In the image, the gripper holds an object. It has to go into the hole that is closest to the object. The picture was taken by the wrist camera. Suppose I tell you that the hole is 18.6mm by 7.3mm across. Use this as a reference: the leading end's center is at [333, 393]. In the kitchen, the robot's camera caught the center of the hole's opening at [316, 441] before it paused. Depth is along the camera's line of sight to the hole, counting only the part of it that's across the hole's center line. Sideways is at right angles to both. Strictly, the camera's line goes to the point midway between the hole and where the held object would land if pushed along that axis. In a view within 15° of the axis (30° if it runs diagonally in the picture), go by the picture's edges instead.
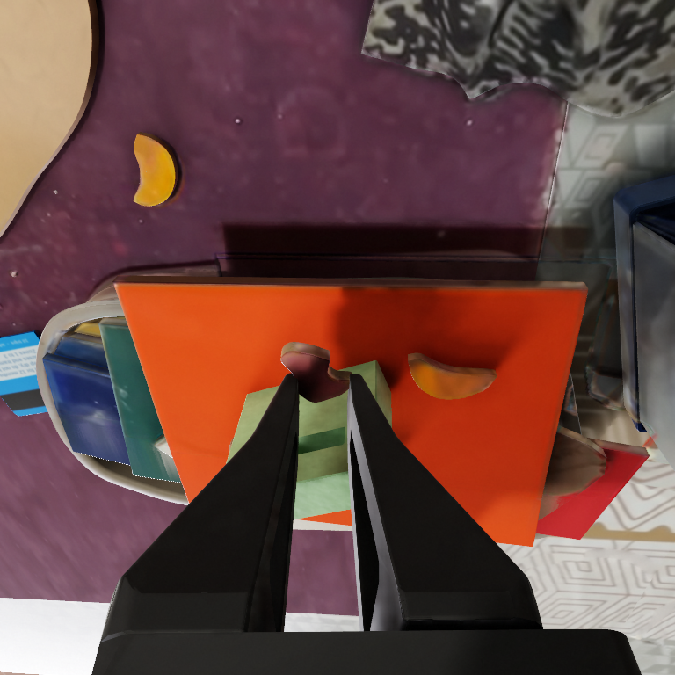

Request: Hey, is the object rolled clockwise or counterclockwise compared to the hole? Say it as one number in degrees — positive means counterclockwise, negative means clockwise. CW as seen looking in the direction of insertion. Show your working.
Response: Across its leading end, its midline runs from [314, 400] to [352, 385]
Matched to the hole, that would run from [314, 399] to [352, 386]
So it's rolled about 1° counterclockwise
Final answer: +1
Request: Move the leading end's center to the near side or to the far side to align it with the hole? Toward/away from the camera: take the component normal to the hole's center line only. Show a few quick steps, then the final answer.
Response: Leading end at [333, 393], hole at [316, 441]
Gap along the axis ≈ 20.8 mm
Pushed straight in, it lands at [359, 443]
Its miss has a component of 22.8 px to the near side
Scale that way ≈ 2.25 px/mm
Offset = 22.8 / 2.25 = 10.1 mm
Final answer: Far side
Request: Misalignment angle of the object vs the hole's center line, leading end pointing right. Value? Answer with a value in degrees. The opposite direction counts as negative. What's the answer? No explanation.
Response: +11
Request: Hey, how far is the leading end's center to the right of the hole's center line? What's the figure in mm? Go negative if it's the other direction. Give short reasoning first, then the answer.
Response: Leading end at [333, 393], hole at [316, 441]
Gap along the axis ≈ 20.8 mm
Pushed straight in, it lands at [359, 443]
Its miss has a component of 36.8 px right
Scale that way ≈ 3.32 px/mm
Offset = 36.8 / 3.32 = 11.1 mm
Final answer: +11.1
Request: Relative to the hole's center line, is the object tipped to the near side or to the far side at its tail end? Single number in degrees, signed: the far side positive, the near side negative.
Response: -6
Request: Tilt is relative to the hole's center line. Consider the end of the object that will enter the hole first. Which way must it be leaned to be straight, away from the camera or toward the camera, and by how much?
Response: Toward the camera, 6°
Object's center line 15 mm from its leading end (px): [304, 361]
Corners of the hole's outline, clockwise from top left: [291, 439], [345, 426], [343, 444], [288, 456]
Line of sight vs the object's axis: 47°
